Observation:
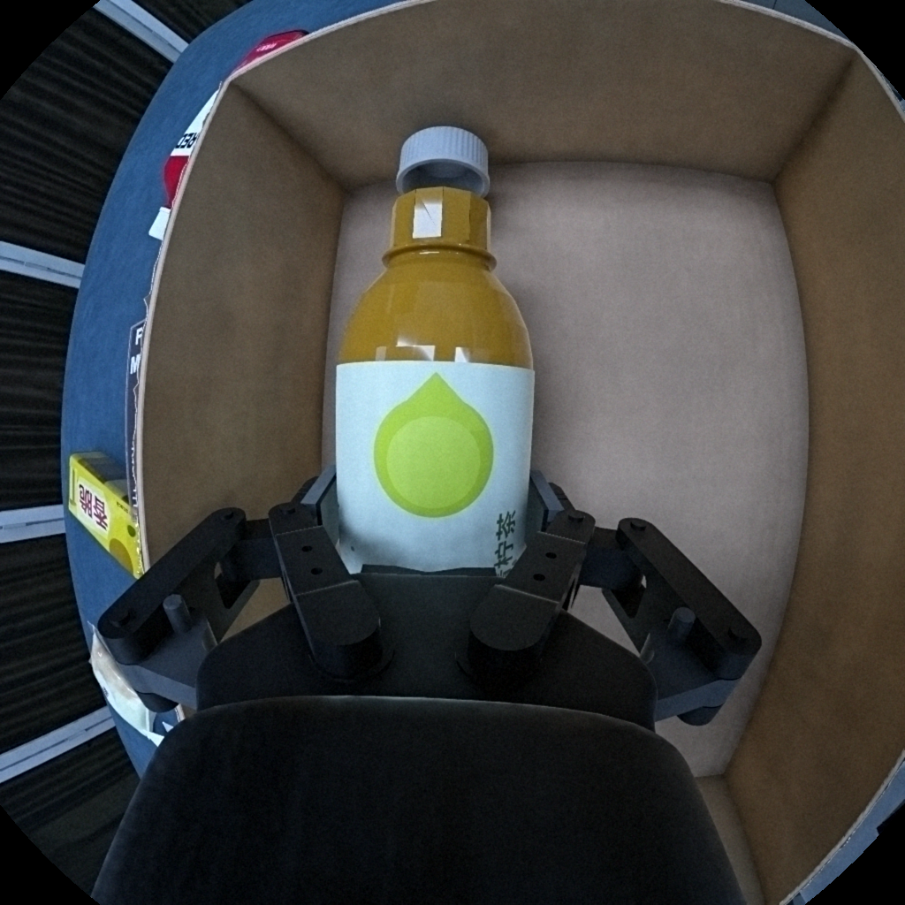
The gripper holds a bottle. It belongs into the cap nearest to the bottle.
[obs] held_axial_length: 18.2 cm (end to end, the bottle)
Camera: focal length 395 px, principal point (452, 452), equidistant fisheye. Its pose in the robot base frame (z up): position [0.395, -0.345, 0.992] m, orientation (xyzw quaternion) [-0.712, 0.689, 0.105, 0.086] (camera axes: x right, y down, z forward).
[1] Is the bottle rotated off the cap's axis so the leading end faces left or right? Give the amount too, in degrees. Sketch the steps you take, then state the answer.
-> Leading end at (441, 209)
50 mm back along its center line: (436, 340)
If it were straight, that would be at (436, 337)
The difference has a component of 0.7 px right
At about 2.98 px/mm, that's 0.7 / 2.98 = 0.2 mm
Its rear end leans asin(0.2 / 50) = 0° that way
Final answer: 0°
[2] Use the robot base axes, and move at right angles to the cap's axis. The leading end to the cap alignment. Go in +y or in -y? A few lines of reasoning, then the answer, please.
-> Move right ≈ -0.1 mm, along [0.00, -0.95, -0.32]
Move away from the camera ≈ 24.4 mm, along [0.00, 0.32, -0.95]
y: -0.1 × -0.95 + 24.4 × 0.32 = 7.9 mm
Final answer: +y
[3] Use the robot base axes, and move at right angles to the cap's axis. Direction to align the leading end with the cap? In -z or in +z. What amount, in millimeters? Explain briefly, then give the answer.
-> Move right ≈ -0.1 mm, along [0.00, -0.95, -0.32]
Move away from the camera ≈ 24.4 mm, along [0.00, 0.32, -0.95]
z: -0.1 × -0.32 + 24.4 × -0.95 = -23.1 mm
Final answer: 23.1 mm -z
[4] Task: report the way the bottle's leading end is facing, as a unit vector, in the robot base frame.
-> [0.99, -0.03, 0.12]
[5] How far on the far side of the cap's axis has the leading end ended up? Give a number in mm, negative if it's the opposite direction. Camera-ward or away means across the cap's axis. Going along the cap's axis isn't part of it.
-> -24.4
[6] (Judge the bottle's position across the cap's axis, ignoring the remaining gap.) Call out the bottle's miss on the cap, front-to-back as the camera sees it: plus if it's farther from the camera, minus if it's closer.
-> -24.4 mm
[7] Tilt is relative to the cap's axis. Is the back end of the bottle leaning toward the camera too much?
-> No
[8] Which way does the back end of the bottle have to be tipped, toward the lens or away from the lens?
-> Toward the lens
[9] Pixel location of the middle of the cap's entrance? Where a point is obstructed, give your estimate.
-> (442, 186)
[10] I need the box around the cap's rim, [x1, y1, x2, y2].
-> [401, 161, 484, 208]
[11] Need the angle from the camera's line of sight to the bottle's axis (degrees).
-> 64
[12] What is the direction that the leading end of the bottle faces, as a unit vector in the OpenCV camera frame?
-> [0.03, -0.99, -0.15]
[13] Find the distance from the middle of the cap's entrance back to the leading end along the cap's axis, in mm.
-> 29.0
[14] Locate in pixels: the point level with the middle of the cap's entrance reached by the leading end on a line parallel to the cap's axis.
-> (444, 152)
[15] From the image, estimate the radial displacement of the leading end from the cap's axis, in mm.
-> 24.4
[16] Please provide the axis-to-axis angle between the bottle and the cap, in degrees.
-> 7
